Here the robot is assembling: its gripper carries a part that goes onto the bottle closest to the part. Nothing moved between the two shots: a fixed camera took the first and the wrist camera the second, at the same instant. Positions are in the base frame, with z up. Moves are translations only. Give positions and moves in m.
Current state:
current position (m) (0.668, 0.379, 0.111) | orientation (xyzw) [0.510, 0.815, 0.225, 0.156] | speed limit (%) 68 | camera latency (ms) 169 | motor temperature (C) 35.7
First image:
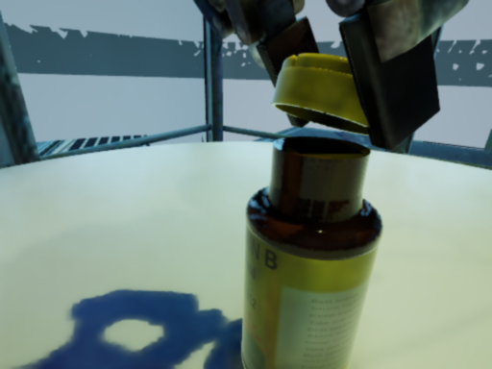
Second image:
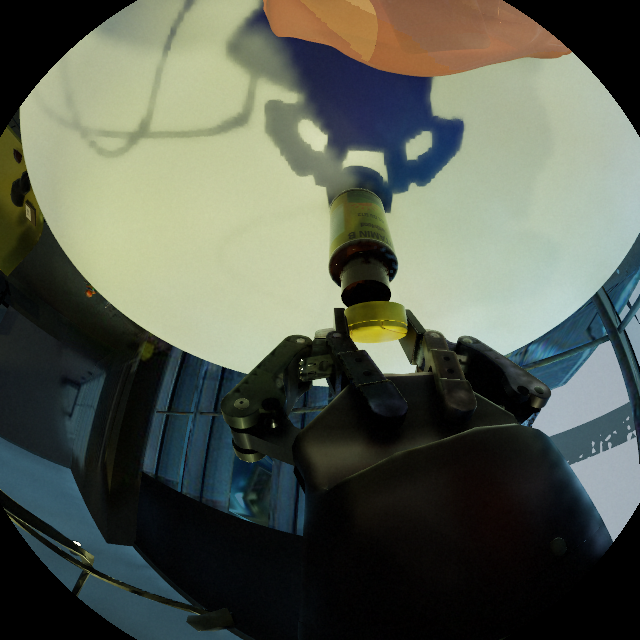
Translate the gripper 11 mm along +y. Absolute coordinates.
(0.668, 0.390, 0.111)
